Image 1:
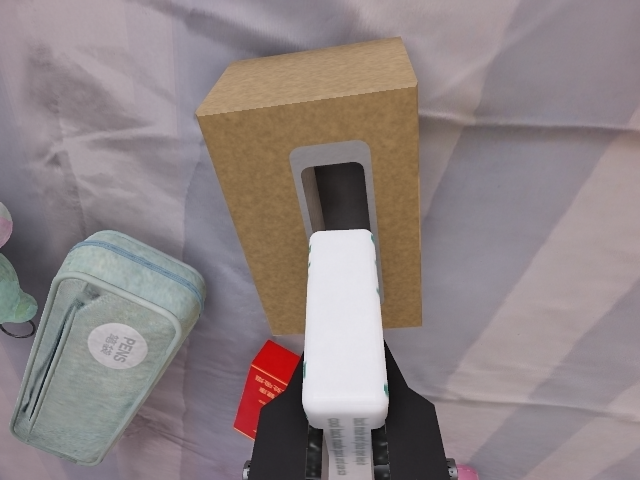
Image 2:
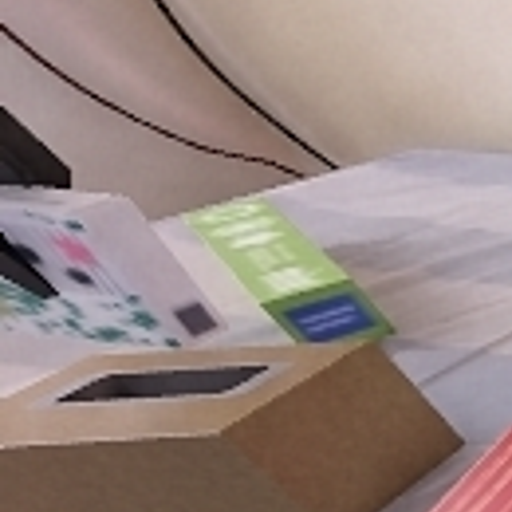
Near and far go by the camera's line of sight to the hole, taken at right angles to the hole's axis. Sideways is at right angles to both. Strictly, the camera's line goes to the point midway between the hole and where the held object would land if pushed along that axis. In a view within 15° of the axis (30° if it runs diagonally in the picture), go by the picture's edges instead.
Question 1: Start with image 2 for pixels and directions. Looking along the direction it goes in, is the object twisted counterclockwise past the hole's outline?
No.
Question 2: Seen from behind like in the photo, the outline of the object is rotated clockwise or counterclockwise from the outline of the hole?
clockwise
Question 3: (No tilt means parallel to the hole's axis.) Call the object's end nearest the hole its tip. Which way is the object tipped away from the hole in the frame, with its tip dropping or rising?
dropping
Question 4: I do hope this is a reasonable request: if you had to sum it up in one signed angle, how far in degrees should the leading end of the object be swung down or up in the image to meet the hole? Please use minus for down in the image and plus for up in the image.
+5.8°
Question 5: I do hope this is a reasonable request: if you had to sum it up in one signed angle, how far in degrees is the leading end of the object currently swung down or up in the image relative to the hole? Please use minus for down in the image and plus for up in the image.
-5.8°
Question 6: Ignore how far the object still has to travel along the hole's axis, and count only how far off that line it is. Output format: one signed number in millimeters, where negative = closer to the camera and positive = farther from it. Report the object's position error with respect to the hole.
-3
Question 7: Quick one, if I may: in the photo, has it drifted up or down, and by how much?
Up, 3 mm
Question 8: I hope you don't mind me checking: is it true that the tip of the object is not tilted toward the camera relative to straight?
Yes
